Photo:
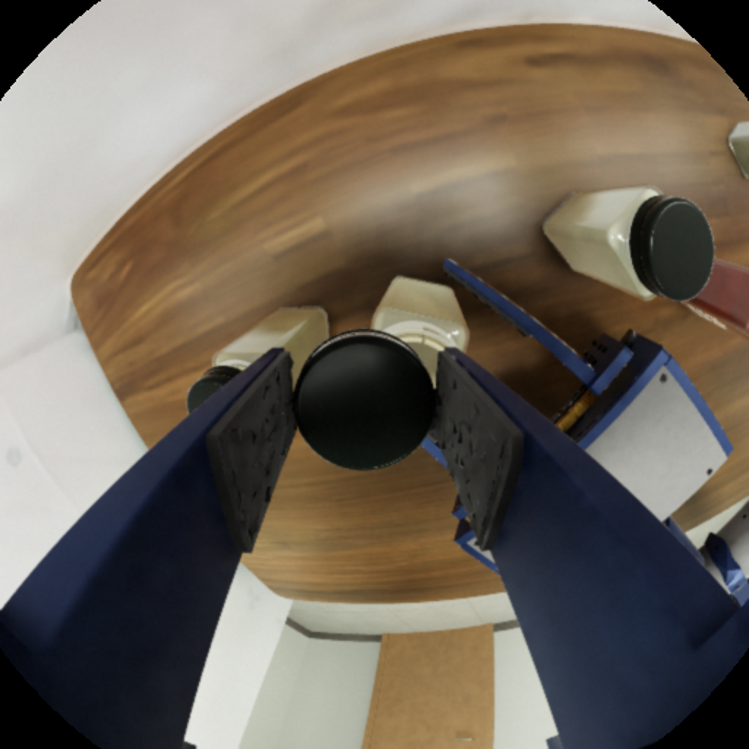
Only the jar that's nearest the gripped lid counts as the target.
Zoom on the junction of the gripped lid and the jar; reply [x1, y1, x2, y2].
[210, 250, 550, 590]
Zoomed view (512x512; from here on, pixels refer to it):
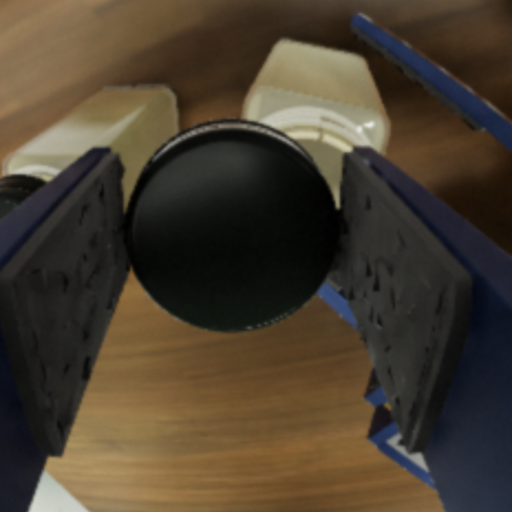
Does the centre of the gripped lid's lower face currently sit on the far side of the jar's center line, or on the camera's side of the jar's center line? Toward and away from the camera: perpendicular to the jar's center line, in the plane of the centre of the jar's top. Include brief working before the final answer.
Leading end at (231, 219), jar at (303, 201)
Gap along the axis ≈ 17.4 mm
Pushed straight on, it lands at (244, 182)
Its miss has a component of 5.4 px towards the camera
Scale that way ≈ 3.74 px/mm
Offset = 5.4 / 3.74 = 1.4 mm
Answer: Camera's side
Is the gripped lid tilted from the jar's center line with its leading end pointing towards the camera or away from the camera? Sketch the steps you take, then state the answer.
If it were straight, the gripped lid would be seen about 32° from end-on
It's seen about 17° from end-on
Its tail end leans 32 - 17 = 15° towards the camera, so its leading end points away from the camera
Answer: Away
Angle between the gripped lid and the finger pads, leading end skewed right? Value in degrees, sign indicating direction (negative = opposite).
-1
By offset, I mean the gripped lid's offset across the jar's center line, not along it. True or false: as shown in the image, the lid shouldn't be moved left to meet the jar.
True
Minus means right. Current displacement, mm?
14.7 mm
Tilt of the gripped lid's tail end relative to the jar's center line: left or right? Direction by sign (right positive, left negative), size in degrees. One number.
+9
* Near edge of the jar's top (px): (321, 131)
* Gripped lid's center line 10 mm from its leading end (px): (232, 235)
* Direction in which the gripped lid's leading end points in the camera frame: [-0.05, -0.23, 0.97]
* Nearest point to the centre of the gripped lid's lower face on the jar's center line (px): (299, 240)
